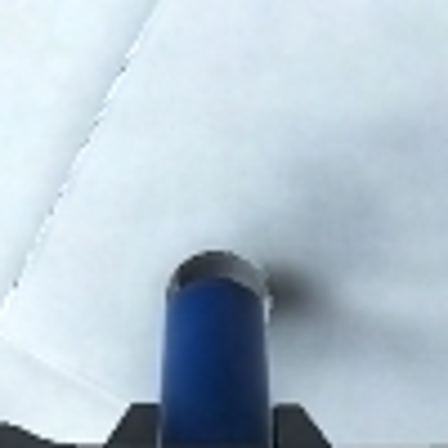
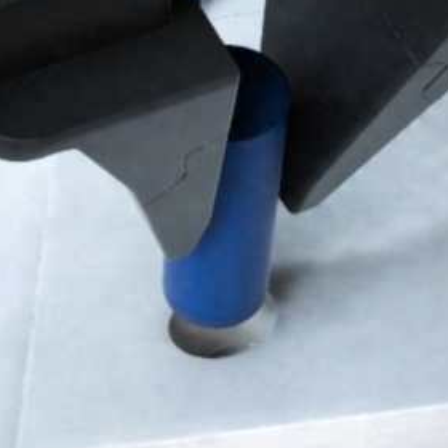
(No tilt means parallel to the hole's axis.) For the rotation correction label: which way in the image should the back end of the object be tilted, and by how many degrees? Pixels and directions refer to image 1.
Left, 9°
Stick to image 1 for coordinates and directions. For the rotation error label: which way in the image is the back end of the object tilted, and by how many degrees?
Right, 9°
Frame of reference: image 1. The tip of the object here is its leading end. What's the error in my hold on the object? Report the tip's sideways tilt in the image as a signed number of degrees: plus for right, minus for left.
-9°
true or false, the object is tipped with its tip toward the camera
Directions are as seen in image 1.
true
